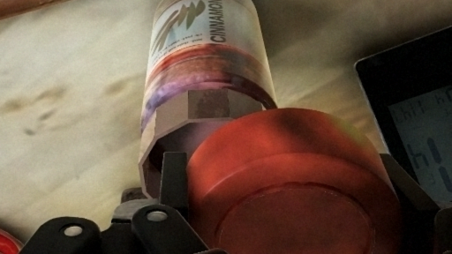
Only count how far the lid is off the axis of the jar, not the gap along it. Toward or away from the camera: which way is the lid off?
Toward the camera
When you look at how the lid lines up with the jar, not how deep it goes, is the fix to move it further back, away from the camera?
Yes
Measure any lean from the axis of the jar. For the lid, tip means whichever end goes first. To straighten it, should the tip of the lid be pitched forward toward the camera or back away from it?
The tip should be pitched forward toward the camera.
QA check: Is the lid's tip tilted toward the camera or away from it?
The tip is tilted 4° away from the camera.
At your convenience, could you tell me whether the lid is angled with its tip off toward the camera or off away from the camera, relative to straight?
Away
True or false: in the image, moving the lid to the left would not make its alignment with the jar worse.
True
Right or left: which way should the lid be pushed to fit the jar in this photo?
It should be pushed to the left.
